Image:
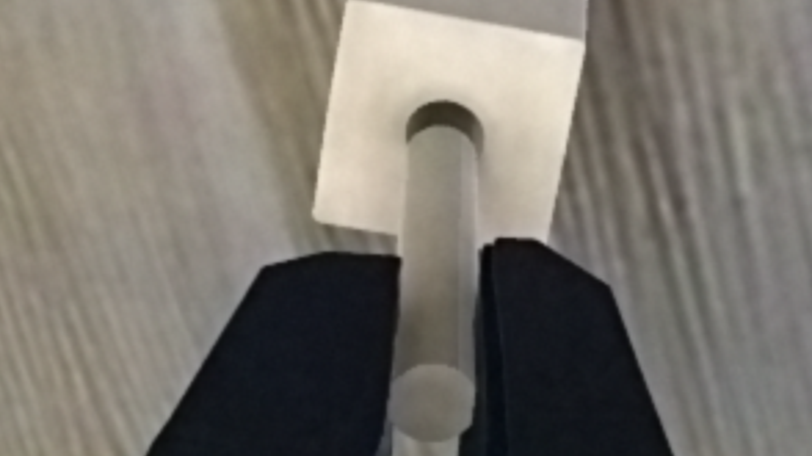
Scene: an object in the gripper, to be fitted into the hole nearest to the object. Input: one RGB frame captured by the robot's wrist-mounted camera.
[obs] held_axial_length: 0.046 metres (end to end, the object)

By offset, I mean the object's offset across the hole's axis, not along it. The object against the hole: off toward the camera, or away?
away
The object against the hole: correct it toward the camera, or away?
toward the camera
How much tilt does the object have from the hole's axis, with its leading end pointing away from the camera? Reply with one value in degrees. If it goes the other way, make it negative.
+2
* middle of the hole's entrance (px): [444, 136]
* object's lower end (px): [440, 156]
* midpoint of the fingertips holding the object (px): [433, 336]
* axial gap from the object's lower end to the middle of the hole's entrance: 1 mm
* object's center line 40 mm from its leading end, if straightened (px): [404, 369]
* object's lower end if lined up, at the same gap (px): [444, 141]
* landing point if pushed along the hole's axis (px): [441, 151]
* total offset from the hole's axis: 2 mm
